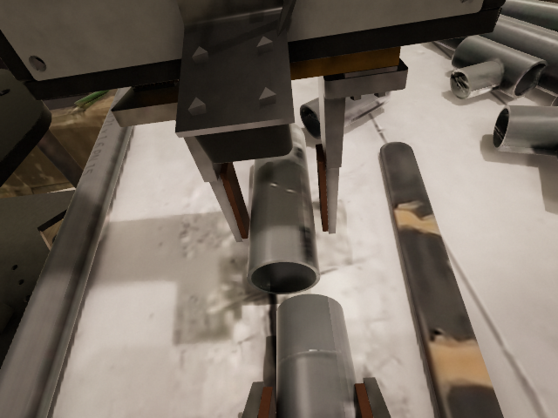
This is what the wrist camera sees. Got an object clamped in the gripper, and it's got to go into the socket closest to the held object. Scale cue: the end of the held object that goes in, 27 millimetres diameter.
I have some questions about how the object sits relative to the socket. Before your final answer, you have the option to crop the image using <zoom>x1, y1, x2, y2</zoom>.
<zoom>150, 128, 440, 418</zoom>
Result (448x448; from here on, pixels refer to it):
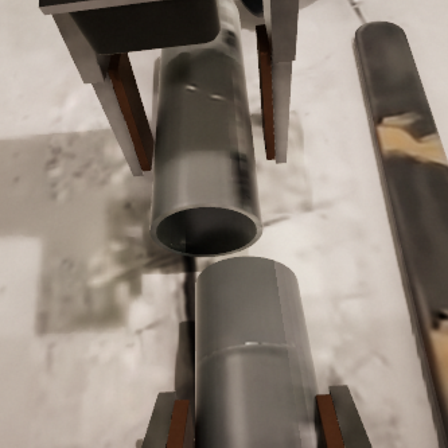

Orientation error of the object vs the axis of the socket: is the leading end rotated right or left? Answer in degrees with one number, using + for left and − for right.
-1.6

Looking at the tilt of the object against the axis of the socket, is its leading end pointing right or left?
right

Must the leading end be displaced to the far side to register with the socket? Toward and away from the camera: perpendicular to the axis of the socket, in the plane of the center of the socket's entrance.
yes

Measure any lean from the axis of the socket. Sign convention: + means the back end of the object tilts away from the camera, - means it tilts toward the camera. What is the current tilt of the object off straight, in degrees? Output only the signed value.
-11.1

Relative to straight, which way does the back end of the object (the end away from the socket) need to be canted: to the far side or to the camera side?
Far side
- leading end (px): (246, 286)
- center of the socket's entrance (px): (206, 231)
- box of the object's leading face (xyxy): [195, 255, 298, 313]
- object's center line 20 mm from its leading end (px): (251, 364)
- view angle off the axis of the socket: 62.8°
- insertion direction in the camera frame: [-0.01, -0.77, 0.64]
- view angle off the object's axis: 58.0°
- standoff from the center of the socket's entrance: 18 mm
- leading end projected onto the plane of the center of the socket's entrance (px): (241, 225)
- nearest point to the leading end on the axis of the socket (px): (207, 291)
